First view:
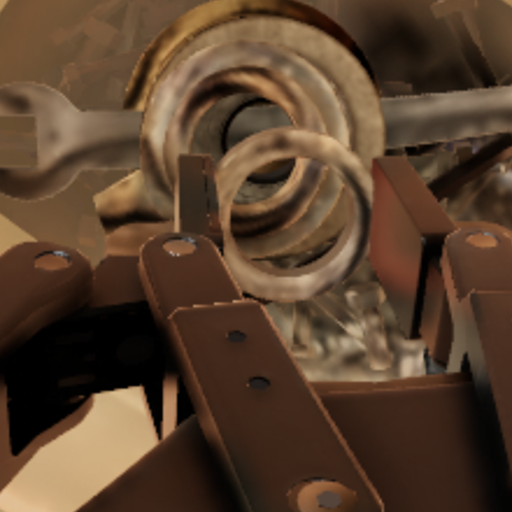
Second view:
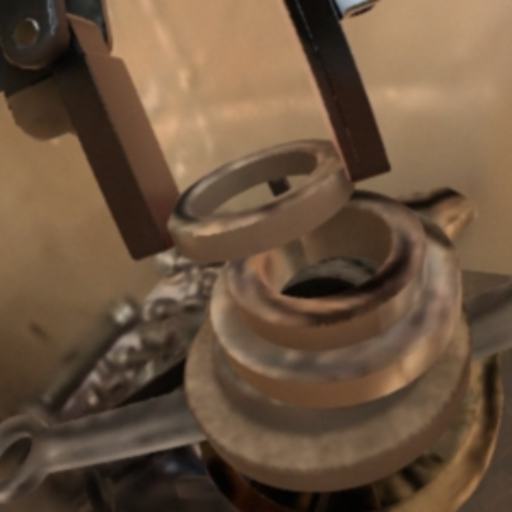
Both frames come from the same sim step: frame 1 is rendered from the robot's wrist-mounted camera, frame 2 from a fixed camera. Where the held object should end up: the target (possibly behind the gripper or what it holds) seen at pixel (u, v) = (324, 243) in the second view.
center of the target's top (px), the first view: (244, 152)
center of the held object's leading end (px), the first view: (288, 211)
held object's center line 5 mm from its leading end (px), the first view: (292, 218)
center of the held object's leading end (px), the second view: (263, 206)
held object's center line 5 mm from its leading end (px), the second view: (253, 183)
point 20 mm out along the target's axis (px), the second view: (293, 137)
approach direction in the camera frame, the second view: [0.32, 0.75, 0.59]
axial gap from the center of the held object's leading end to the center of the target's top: 3.2 mm
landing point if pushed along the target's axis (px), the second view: (268, 220)
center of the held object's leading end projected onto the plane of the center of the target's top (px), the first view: (287, 209)
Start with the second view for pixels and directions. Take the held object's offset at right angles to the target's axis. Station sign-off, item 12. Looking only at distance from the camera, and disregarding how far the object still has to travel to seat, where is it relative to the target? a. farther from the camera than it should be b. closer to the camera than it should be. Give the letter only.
a
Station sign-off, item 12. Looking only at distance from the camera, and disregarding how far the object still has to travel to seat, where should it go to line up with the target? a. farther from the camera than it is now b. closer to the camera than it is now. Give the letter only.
b
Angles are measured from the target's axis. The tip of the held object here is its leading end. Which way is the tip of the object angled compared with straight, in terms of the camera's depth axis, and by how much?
Toward the camera, 8°
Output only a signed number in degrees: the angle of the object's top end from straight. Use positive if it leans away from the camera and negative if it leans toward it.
8
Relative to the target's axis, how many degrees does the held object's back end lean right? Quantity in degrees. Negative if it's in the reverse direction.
-3
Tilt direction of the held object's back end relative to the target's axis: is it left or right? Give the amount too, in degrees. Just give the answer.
left, 3°
